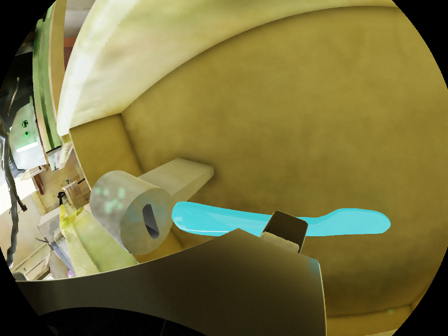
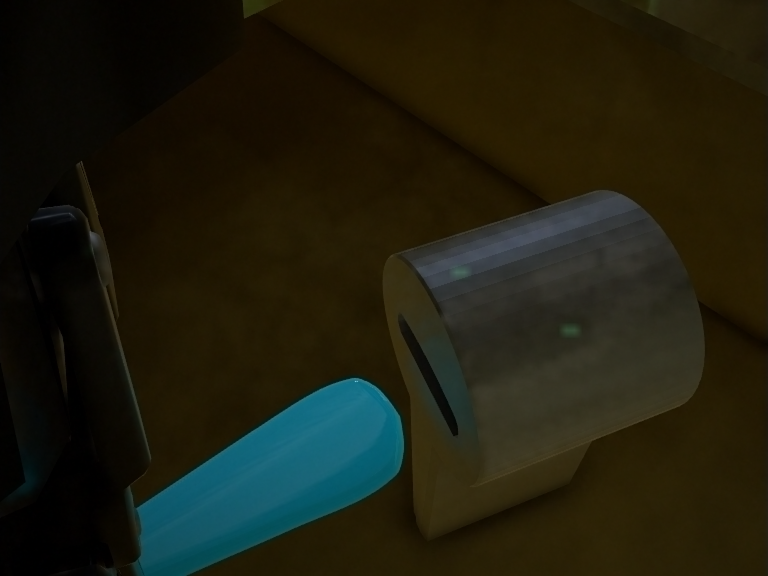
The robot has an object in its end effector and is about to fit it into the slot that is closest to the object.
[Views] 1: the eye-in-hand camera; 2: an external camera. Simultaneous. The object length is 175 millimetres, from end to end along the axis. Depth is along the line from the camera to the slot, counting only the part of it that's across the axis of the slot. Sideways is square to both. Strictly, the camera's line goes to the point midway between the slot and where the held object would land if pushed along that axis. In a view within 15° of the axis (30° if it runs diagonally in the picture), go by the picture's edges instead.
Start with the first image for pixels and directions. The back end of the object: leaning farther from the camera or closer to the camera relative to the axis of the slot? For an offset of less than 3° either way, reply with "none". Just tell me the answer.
farther

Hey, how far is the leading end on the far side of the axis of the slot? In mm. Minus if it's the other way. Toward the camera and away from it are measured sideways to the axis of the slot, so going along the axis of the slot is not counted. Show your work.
The first image: leading end at (173, 215), slot at (150, 223)
The second image: leading end at (395, 411), slot at (426, 370)
Let g be the gap along the axis, d the offset away from the first image's camera, and s the offset downward in the first image
s ≈ -11.5 mm
In the first image it looks 9.9 mm out along the axis: 0.77 g + 0.64 d + 0.05 s = 9.9
In the second image it looks 8.8 mm out along the axis: 0.97 g + 0.21 d - 0.11 s = 8.8
Solving: g = 5.7 mm, d = 9.5 mm
Answer: 9.5

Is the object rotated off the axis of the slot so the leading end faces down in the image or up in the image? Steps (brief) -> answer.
Leading end at (173, 215)
50 mm back along its center line: (250, 226)
If it were straight, that would be at (245, 246)
The difference has a component of 22.3 px up in the image
At about 1.7 px/mm, that's 22.3 / 1.7 = 13.1 mm
Its back end leans asin(13.1 / 50) = 15° that way, so its leading end points down in the image
Answer: down
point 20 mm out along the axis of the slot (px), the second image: (328, 405)
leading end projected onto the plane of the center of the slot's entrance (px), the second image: (421, 402)
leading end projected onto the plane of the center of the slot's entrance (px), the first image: (166, 212)

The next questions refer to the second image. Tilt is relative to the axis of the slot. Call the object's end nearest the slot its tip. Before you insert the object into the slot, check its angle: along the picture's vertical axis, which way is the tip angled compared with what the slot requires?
Up

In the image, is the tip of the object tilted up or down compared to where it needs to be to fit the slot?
up
